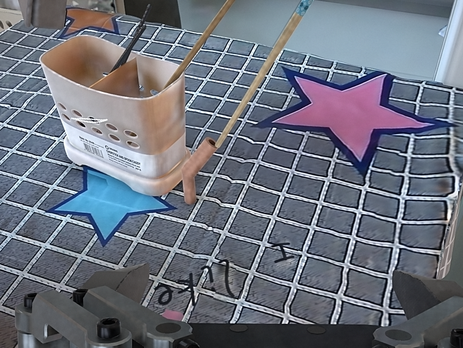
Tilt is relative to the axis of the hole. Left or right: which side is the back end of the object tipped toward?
Left
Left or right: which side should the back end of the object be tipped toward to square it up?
Right
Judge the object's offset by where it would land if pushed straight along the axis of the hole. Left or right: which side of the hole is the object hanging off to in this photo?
right
